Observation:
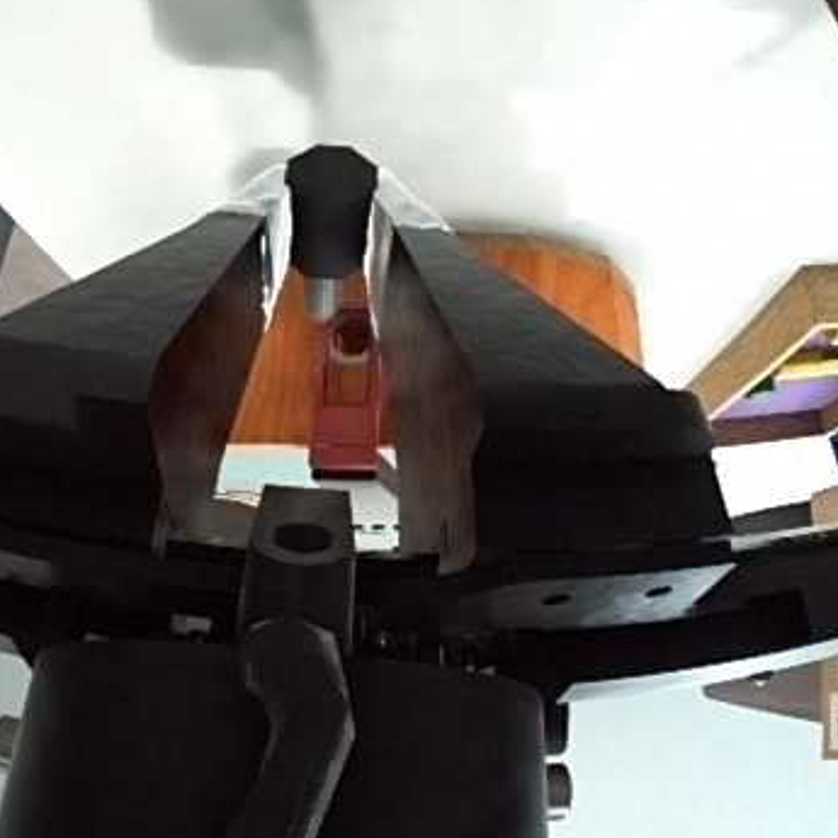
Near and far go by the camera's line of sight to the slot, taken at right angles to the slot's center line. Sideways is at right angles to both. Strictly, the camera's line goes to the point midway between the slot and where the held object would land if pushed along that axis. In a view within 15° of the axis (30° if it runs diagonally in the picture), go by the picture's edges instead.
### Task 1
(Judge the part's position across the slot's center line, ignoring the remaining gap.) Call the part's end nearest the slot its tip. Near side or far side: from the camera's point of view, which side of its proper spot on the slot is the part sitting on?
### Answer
Far side

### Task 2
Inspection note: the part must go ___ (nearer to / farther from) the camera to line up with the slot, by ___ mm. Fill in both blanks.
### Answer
Nearer to, 2.1 mm

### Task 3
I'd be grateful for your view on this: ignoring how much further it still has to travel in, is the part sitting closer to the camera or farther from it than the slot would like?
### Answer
farther

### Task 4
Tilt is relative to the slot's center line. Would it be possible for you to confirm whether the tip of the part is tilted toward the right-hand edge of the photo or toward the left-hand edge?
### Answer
It is tilted toward the left-hand edge.

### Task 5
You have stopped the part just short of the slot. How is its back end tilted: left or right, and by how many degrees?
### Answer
Right, 19°

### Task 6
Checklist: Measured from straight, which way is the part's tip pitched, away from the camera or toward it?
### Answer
The tip is pitched 3° toward the camera.

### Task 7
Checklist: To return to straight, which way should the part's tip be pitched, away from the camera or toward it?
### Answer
The tip should be pitched 3° away from the camera.
